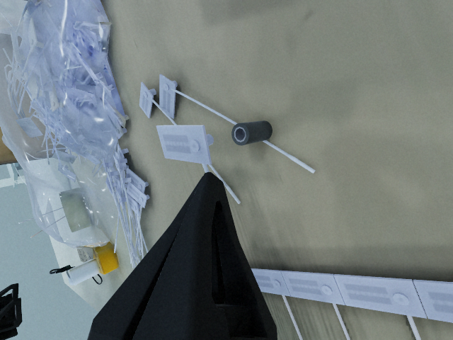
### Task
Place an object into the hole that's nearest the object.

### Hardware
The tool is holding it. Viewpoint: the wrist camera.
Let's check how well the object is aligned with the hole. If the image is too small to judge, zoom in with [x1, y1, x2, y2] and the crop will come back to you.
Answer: [160, 90, 260, 190]
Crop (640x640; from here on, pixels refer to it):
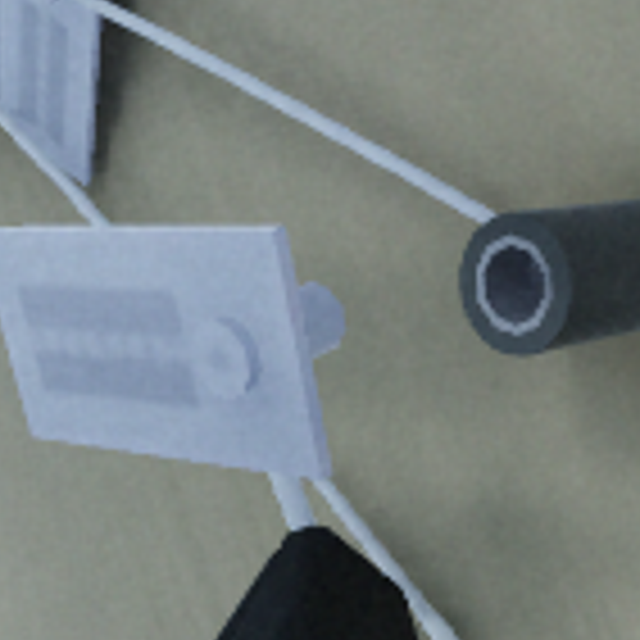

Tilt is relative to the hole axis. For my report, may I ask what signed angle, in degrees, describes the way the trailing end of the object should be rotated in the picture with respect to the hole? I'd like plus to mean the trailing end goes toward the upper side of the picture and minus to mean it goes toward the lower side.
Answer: +10°

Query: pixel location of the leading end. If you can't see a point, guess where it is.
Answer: (318, 316)

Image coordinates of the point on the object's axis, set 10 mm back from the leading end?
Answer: (236, 352)

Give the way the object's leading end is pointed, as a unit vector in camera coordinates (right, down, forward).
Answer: [0.61, -0.39, 0.69]

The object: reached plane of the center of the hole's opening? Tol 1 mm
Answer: no

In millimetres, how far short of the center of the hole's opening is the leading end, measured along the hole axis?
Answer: 27 mm

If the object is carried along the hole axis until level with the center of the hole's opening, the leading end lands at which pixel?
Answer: (514, 284)

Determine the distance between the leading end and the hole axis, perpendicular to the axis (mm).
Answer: 0 mm
